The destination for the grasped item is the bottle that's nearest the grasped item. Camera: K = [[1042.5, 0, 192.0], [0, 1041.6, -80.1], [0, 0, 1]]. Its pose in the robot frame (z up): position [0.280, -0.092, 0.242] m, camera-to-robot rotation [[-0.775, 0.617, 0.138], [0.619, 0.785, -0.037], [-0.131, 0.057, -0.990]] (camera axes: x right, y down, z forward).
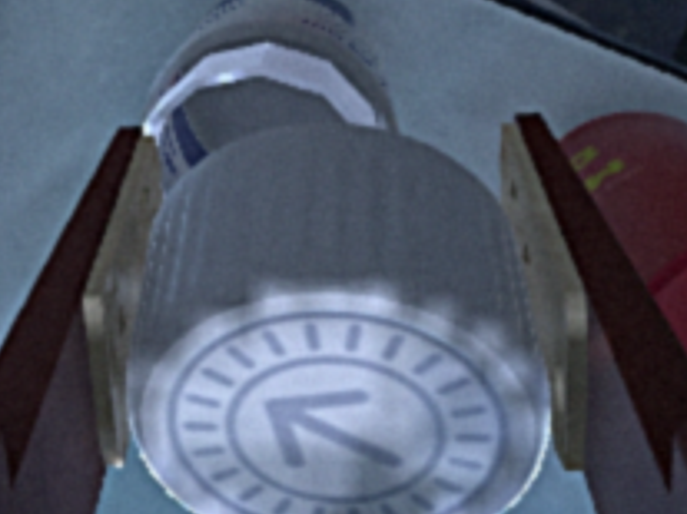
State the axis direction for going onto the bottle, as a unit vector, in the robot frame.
[0.00, 0.00, -1.00]
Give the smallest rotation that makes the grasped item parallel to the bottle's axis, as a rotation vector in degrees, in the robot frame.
[19, -14, 0]
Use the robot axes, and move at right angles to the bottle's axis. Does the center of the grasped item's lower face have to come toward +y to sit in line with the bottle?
no
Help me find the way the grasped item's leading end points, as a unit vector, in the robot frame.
[-0.24, -0.33, -0.92]
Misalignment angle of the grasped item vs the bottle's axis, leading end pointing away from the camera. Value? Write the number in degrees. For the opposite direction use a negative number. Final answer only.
-23
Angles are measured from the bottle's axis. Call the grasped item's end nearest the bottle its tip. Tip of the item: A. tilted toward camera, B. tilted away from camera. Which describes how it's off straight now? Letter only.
A
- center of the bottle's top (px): (256, 199)
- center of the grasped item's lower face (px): (330, 267)
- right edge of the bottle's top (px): (390, 218)
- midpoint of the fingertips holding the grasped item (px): (328, 198)
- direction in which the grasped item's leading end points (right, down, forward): [0.10, -0.45, 0.89]
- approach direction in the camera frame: [0.13, -0.06, 0.99]
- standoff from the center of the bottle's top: 23.7 mm
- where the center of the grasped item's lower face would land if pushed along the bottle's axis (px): (330, 206)
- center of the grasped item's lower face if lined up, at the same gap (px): (243, 258)
